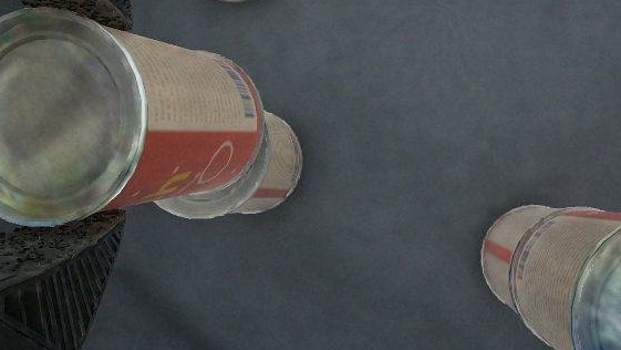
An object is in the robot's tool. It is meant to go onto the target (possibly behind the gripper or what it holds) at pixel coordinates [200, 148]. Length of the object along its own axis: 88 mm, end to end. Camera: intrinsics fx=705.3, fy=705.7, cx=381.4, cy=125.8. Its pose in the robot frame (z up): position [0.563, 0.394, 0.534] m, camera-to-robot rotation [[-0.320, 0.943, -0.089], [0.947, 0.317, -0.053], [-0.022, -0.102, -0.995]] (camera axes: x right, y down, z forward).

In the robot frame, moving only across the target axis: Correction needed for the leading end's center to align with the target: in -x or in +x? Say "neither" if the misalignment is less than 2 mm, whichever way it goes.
+x
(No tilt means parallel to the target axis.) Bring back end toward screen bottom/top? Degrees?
Toward screen top, 7°
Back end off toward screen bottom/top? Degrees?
Toward screen bottom, 7°
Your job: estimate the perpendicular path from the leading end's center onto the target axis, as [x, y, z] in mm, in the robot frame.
[8.2, 2.7, 0.0]
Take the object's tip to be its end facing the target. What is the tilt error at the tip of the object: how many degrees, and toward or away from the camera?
6° toward the camera
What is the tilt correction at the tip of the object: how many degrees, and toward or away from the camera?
6° away from the camera
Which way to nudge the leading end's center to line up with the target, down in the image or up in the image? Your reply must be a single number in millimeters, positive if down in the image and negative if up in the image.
8.3
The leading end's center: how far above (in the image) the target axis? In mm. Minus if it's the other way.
8.3
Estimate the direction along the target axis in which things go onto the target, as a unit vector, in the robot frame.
[0.00, 0.00, -1.00]
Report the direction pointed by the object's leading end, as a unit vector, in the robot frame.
[-0.13, 0.10, -0.99]
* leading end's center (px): (196, 122)
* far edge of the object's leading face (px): (132, 101)
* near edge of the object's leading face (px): (262, 144)
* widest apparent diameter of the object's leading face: 143 px
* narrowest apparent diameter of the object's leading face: 135 px
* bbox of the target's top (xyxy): [130, 78, 270, 219]
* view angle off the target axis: 16 deg
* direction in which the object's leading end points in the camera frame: [0.15, 0.01, 0.99]
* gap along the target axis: 6.6 mm
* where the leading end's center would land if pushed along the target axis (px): (201, 124)
